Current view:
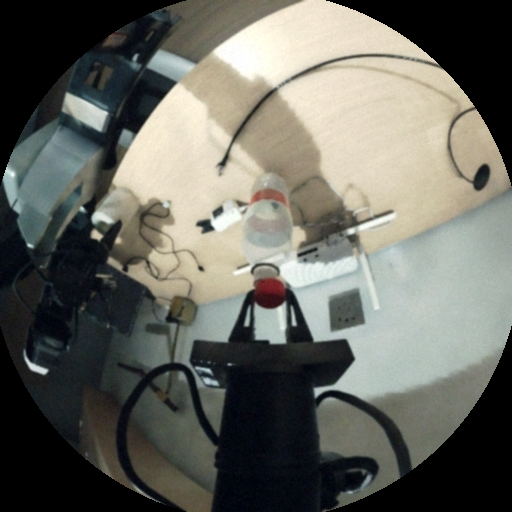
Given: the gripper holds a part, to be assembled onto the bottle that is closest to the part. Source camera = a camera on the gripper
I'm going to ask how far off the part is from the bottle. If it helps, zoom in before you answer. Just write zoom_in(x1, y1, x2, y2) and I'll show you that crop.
zoom_in(210, 240, 310, 340)
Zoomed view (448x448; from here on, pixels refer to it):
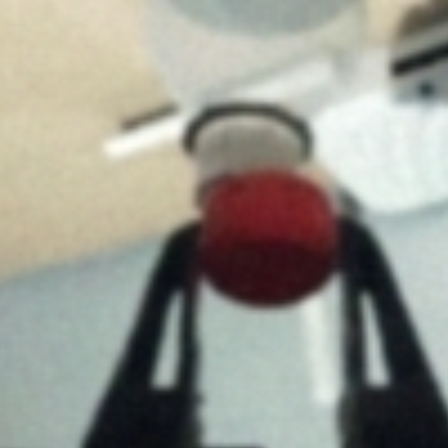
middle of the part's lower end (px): [268, 216]
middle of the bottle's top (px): [245, 200]
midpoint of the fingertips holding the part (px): [268, 238]
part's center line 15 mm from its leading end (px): [269, 268]
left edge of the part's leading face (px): [200, 215]
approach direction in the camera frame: [0.08, -0.78, 0.62]
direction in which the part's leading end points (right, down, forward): [0.03, -0.64, 0.77]
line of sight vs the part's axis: 50°
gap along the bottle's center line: 5.1 mm
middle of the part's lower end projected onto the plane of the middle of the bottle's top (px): [268, 197]
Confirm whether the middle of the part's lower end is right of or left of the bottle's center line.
right
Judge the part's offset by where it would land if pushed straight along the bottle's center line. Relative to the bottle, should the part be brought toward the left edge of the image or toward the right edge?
It should be brought toward the left edge.
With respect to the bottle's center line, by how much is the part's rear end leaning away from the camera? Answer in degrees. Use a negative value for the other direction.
-12
